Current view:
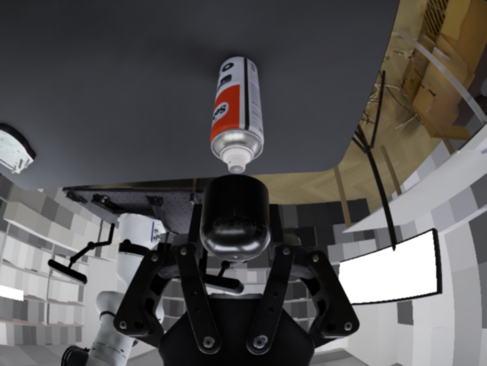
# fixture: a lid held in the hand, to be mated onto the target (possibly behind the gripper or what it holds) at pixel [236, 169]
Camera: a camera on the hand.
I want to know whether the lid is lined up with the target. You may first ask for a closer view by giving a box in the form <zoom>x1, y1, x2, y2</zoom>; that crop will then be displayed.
<zoom>180, 160, 300, 280</zoom>
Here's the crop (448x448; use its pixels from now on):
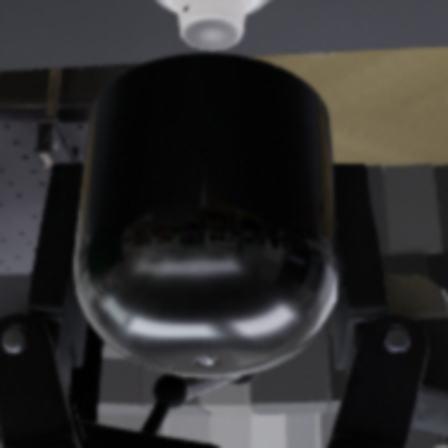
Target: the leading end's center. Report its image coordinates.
(209, 130)
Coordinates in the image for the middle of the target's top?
(211, 35)
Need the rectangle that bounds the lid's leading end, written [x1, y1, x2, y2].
[89, 51, 329, 192]
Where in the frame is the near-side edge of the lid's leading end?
(210, 51)
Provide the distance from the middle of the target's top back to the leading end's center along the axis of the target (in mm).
27 mm
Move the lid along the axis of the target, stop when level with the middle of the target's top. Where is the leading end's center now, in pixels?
(210, 27)
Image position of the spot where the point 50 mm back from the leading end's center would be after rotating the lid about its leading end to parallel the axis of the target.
(207, 359)
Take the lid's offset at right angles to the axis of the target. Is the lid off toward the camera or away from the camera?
toward the camera
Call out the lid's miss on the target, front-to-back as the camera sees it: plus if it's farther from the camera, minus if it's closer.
-4 mm
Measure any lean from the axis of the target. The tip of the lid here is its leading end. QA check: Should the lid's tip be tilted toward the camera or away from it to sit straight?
The tip should be tilted 9.4° toward the camera.
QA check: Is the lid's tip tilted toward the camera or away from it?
The tip is tilted 9.4° away from the camera.
